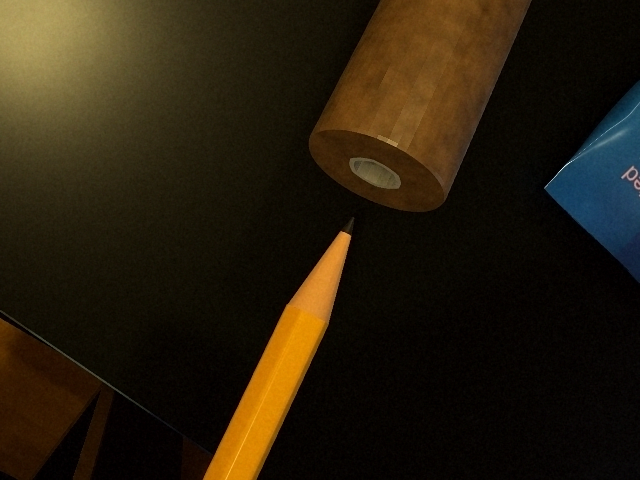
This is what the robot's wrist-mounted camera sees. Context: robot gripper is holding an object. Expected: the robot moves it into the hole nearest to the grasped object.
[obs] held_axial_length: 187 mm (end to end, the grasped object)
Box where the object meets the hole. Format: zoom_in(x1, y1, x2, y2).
zoom_in(190, 120, 550, 480)
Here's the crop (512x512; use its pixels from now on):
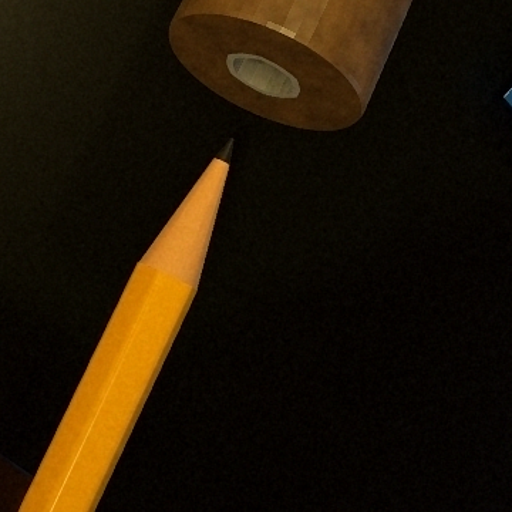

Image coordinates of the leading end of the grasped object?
[232, 138]

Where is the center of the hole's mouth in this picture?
[262, 76]

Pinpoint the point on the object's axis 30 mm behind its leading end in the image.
[115, 386]

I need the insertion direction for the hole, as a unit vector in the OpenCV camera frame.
[0.42, -0.86, 0.28]

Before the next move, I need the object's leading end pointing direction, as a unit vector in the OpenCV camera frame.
[0.43, -0.89, 0.16]

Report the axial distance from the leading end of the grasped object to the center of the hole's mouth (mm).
10.2 mm

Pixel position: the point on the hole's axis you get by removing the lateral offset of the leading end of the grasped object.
[228, 149]

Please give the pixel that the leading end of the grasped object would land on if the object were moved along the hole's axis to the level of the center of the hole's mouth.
[268, 63]

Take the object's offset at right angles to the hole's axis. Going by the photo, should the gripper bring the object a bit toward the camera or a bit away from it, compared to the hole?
A bit away from the camera, 4.1 mm.

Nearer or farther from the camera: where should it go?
farther

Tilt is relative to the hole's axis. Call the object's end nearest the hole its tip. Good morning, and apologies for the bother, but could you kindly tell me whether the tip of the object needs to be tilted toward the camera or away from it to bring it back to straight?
Away

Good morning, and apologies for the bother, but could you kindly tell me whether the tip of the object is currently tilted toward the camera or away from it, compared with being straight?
Toward

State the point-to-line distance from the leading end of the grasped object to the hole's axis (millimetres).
4.1 mm
